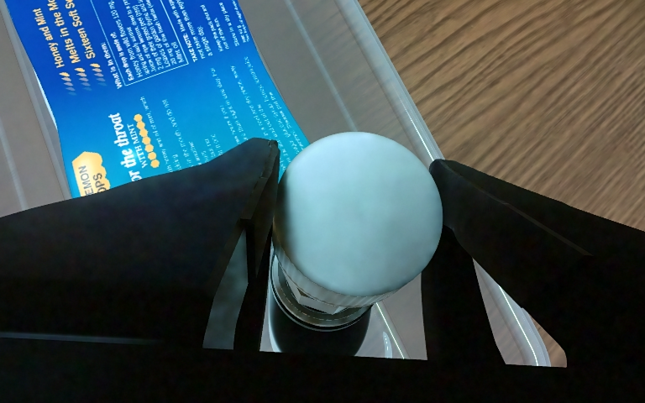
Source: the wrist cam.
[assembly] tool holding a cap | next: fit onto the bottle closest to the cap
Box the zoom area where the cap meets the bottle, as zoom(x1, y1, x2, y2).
zoom(240, 100, 480, 340)
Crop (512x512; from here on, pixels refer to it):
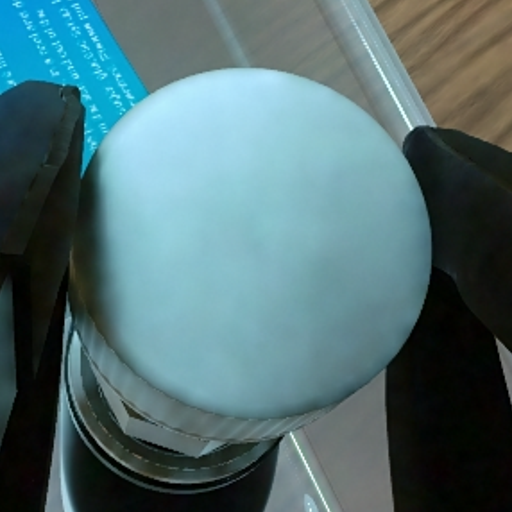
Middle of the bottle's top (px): [198, 336]
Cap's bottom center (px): [229, 278]
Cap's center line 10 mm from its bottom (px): [245, 251]
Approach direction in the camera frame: [-0.08, 0.33, 0.94]

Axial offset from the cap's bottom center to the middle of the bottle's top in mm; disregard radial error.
Hard to tell from nearly end-on: roughly 23 to 37 mm. A look from the side would help.
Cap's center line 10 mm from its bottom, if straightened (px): [245, 245]
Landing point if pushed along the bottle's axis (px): [197, 350]
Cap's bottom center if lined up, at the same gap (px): [231, 261]

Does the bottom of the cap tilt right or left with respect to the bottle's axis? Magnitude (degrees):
0.1° right

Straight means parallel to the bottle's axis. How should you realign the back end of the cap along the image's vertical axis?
Tilt it up

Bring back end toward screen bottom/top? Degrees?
Toward screen top, 3.1°

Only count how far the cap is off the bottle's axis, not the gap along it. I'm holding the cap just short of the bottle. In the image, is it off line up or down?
down

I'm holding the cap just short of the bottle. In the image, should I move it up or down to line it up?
up
